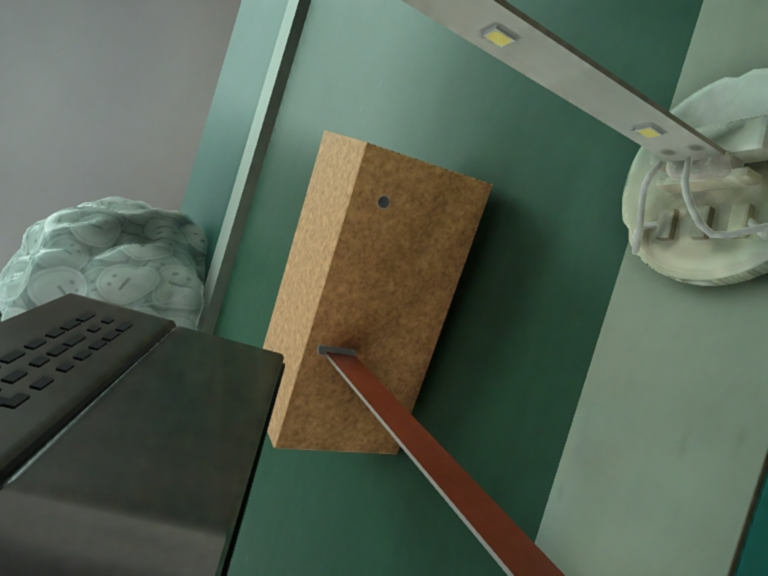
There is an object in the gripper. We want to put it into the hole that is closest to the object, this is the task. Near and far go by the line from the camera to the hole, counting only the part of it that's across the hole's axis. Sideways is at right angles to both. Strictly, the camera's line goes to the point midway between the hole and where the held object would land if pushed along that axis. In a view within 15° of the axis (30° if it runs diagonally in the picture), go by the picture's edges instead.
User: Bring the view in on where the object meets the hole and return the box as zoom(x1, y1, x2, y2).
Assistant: zoom(290, 320, 390, 420)
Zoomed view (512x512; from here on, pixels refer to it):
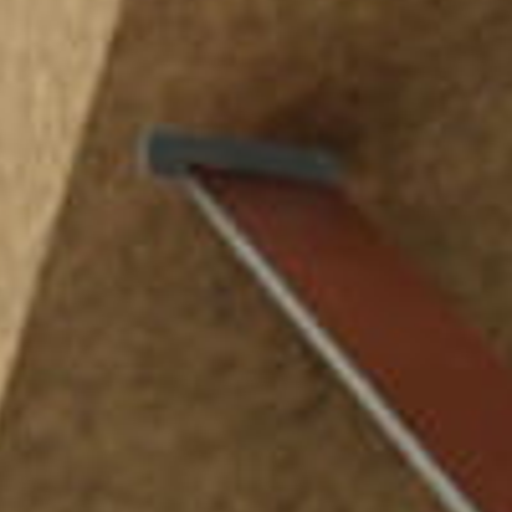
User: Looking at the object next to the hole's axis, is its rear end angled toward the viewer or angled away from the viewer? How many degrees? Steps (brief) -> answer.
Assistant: If it were straight, the object would be seen about 32° from end-on
It's seen about 32° from end-on
Its rear end leans 32 - 32 = 0°
Answer: 0°
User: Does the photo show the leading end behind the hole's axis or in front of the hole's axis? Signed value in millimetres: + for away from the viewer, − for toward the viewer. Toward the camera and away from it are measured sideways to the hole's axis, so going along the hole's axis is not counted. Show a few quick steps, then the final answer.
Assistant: Leading end at [254, 178], hole at [237, 169]
Gap along the axis ≈ 1.0 mm
Pushed straight in, it lands at [248, 170]
Its miss has a component of 8.0 px away from the viewer
Scale that way ≈ 14.43 px/mm
Offset = 8.0 / 14.43 = 0.6 mm
Answer: +0.6
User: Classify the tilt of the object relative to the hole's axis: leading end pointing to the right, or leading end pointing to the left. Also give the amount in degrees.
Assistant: Left, 2°
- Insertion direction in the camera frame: [-0.39, -0.33, 0.86]
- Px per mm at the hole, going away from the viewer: 14.5
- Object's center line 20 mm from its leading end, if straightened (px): [375, 341]
